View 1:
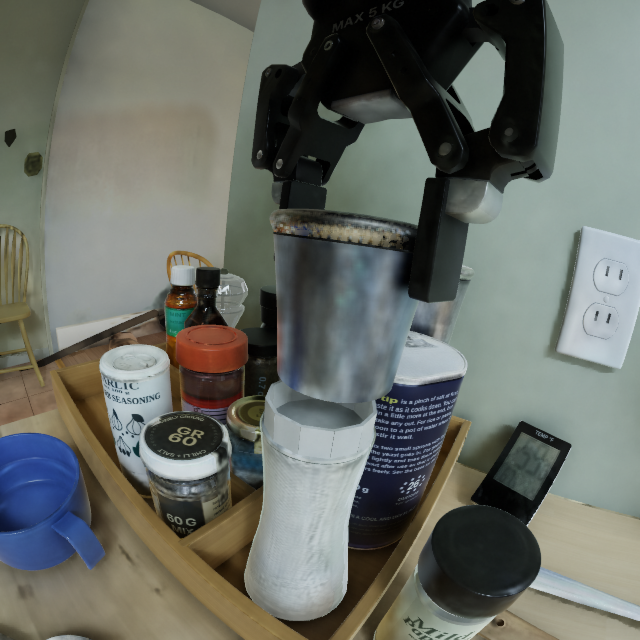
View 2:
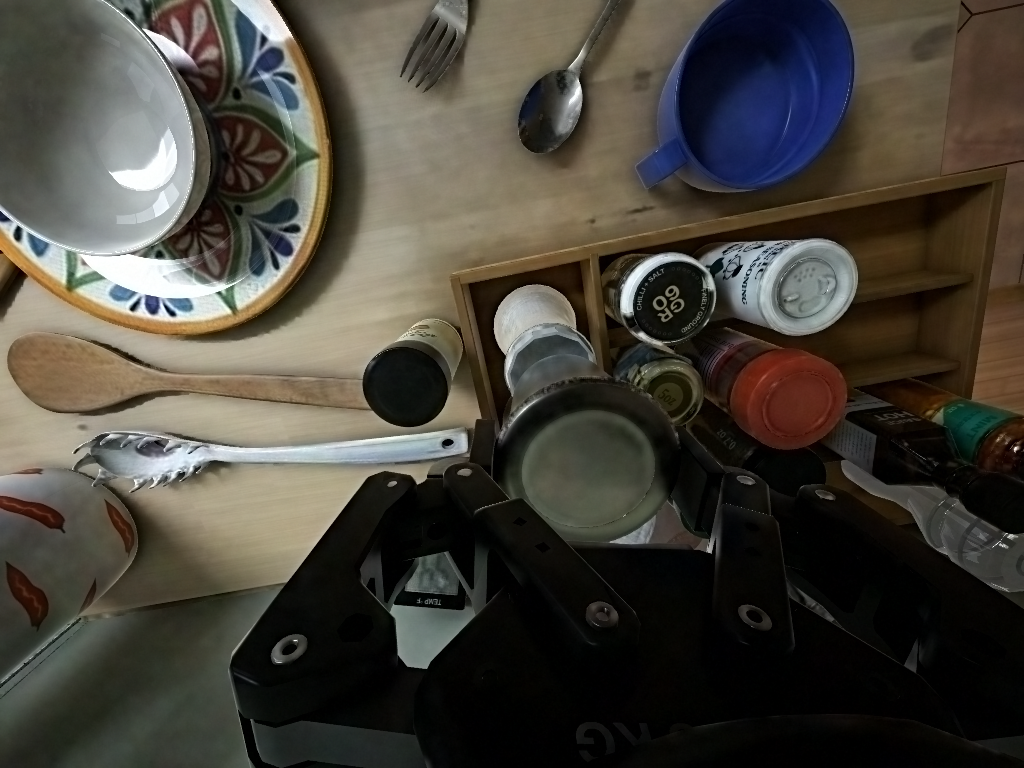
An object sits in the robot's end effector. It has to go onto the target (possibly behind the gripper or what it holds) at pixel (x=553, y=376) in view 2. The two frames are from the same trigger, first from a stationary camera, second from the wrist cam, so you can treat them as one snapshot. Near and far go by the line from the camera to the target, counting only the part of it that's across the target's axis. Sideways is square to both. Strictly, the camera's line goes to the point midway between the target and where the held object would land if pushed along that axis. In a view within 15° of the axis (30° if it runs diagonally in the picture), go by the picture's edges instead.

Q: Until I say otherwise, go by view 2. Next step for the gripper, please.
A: Move the object 11.9 mm closer to the camera. Then slide it straight on.
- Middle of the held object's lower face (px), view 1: (335, 374)
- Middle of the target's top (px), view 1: (321, 398)
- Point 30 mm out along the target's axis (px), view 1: (331, 325)
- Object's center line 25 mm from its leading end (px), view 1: (343, 316)
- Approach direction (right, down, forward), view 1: [-0.11, 0.95, 0.28]
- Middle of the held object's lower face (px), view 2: (562, 402)
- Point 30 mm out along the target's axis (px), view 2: (560, 397)
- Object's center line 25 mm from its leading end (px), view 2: (570, 424)
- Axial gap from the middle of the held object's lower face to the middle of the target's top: 5.8 mm
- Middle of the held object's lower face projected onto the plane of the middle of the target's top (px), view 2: (561, 398)
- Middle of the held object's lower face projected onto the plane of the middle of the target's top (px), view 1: (333, 386)
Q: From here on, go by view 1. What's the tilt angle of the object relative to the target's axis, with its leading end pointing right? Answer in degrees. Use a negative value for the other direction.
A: -0.3
